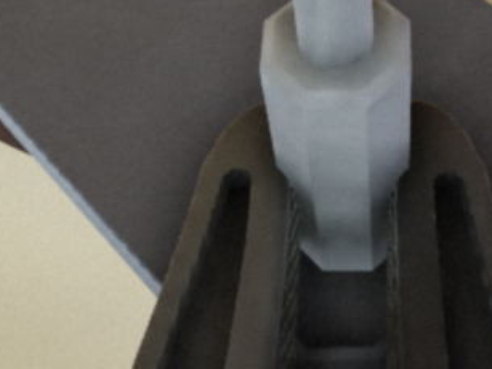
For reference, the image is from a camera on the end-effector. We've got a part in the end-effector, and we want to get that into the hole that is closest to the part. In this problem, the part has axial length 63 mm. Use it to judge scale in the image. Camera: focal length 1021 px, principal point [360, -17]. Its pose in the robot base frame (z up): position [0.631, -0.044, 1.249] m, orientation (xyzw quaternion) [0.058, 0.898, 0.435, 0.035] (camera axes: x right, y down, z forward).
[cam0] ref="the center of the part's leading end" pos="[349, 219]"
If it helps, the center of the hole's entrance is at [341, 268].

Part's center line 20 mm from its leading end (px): [341, 116]
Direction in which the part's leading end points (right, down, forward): [0.03, 0.63, 0.77]
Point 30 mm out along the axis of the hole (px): [288, 125]
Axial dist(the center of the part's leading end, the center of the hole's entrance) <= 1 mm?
No
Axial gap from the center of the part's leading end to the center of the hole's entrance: 0.54 cm
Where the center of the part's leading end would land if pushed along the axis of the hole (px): [356, 241]
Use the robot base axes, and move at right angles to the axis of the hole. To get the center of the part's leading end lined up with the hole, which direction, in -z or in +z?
+z
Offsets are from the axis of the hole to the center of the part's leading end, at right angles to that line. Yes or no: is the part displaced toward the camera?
No
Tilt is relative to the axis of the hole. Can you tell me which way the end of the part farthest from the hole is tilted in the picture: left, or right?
Right
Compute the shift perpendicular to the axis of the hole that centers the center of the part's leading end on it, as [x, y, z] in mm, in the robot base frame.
[1.5, 0.0, 3.0]
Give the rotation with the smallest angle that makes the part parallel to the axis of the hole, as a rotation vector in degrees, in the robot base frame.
[-1, 0, 6]
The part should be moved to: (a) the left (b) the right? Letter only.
a
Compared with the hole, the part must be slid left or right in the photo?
Left
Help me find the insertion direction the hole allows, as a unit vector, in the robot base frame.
[0.00, 1.00, 0.00]
